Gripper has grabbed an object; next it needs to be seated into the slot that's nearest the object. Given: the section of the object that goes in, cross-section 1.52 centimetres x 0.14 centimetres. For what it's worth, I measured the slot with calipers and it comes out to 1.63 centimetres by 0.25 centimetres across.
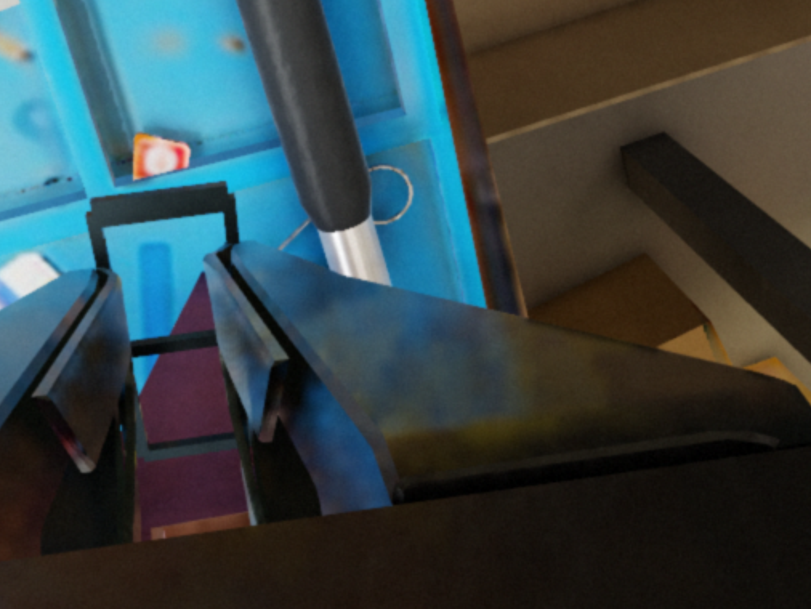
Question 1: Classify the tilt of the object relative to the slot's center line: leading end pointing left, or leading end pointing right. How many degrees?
left, 1°
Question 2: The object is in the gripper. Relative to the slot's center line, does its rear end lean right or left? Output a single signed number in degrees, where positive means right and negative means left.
1
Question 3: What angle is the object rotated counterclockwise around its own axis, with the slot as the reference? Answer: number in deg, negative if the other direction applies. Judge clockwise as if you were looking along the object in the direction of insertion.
-1
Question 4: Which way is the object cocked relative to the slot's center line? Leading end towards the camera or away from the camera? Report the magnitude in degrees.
0°
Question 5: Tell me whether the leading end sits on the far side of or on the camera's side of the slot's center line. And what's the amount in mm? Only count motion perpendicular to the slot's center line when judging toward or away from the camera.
far side, 3.7 mm
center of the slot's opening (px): (233, 522)
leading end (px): (199, 450)
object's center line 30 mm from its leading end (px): (164, 215)
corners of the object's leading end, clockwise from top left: (138, 455), (258, 438), (259, 445), (138, 463)
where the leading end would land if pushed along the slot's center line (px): (208, 506)
